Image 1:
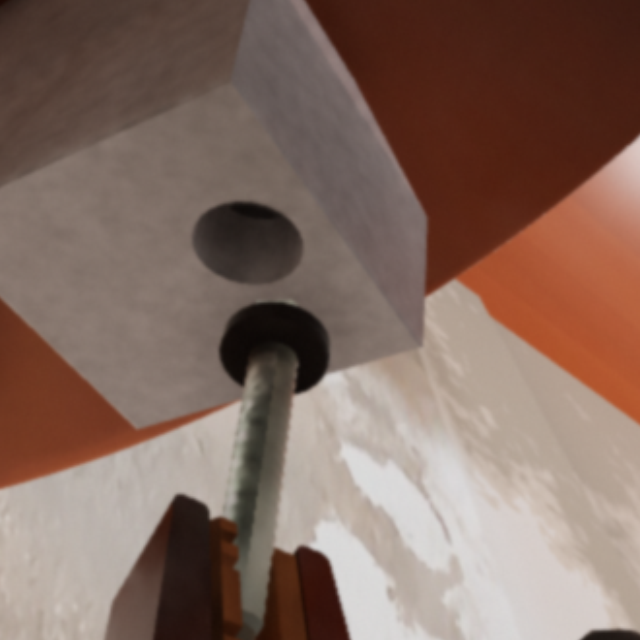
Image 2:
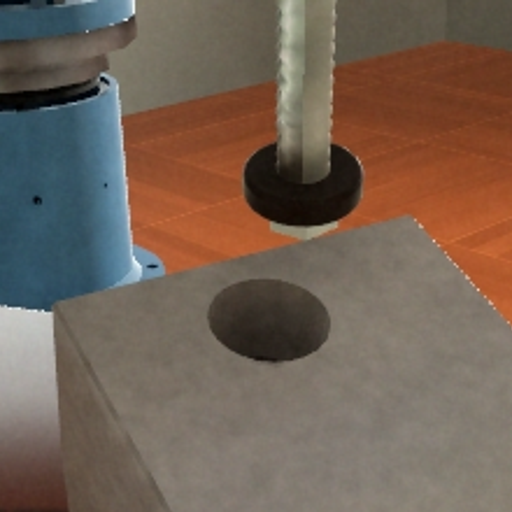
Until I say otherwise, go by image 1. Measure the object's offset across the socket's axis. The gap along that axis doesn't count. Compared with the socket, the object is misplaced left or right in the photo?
Right
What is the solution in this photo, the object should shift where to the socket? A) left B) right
A
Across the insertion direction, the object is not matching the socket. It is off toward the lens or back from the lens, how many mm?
Back from the lens, 1.8 mm.
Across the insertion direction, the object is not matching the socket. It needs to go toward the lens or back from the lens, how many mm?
Toward the lens, 1.8 mm.
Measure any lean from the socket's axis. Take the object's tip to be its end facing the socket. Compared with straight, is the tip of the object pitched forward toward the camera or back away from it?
The tip is pitched back away from the camera.
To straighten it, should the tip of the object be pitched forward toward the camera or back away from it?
The tip should be pitched forward toward the camera.
